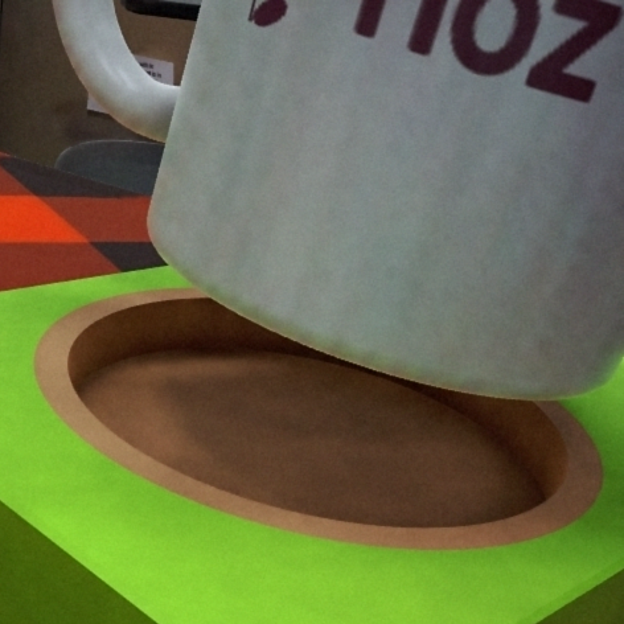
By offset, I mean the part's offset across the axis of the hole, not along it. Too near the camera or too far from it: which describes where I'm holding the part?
Too far from it.
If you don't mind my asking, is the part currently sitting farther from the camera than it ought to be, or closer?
farther
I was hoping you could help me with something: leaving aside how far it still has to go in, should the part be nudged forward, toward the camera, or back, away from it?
forward
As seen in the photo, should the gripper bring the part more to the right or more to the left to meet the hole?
It should bring it more to the left.
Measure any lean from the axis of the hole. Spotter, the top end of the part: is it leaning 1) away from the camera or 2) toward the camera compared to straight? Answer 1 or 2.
1
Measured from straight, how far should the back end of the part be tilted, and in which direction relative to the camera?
3.0°, toward the camera
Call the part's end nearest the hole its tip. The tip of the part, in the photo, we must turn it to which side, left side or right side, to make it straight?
right
